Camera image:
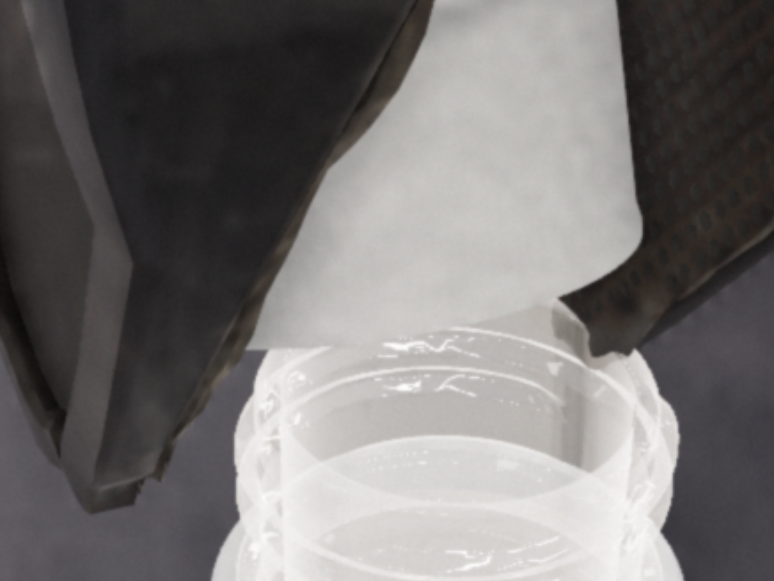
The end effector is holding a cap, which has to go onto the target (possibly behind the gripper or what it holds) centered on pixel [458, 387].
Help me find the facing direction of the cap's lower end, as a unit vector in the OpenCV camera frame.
[0.12, 0.88, 0.46]
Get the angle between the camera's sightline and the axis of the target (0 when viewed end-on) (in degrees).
54
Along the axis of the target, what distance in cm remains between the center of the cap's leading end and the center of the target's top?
0.77 cm
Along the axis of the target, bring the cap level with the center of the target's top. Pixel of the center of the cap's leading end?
(376, 372)
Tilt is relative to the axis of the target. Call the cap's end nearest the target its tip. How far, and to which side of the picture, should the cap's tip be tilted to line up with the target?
9° to the left
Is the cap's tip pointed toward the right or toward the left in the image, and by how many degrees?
Toward the right, 9°
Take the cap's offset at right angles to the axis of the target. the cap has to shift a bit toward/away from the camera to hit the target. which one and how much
toward, 1.3 mm
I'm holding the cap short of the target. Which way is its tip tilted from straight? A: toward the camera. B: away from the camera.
A
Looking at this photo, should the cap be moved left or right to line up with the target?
It should be moved right.
